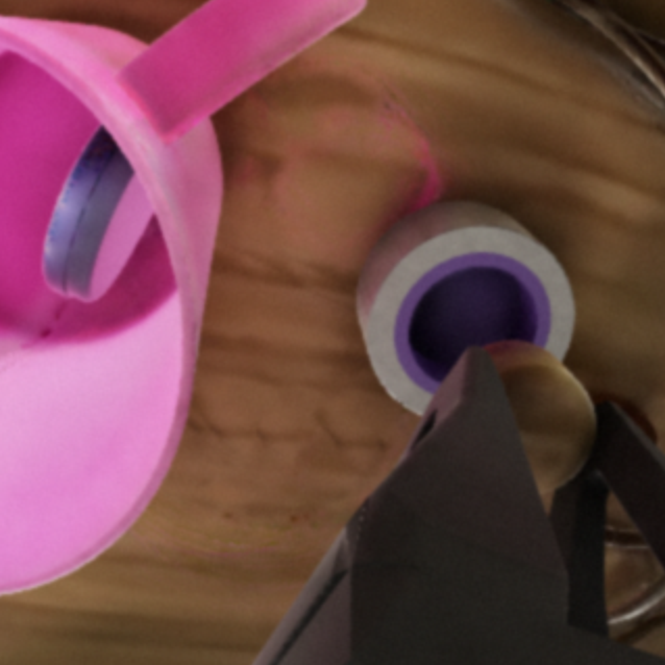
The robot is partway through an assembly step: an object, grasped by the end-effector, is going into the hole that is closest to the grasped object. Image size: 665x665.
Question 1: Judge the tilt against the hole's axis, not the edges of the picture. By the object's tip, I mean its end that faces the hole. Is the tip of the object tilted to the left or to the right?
The tip is tilted to the right.
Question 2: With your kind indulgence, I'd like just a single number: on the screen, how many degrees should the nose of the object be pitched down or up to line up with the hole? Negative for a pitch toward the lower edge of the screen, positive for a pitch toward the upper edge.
+12°
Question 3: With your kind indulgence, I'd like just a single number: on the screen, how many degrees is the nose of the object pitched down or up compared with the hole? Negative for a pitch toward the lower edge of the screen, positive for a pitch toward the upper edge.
-12°
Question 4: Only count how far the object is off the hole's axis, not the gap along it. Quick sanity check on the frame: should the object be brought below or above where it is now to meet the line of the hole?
Above
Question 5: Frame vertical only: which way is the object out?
Toward the bottom
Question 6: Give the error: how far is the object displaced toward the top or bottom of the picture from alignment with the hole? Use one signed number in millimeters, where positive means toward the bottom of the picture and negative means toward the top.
+1.9 mm
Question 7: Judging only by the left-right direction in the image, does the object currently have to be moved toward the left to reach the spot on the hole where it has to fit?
No
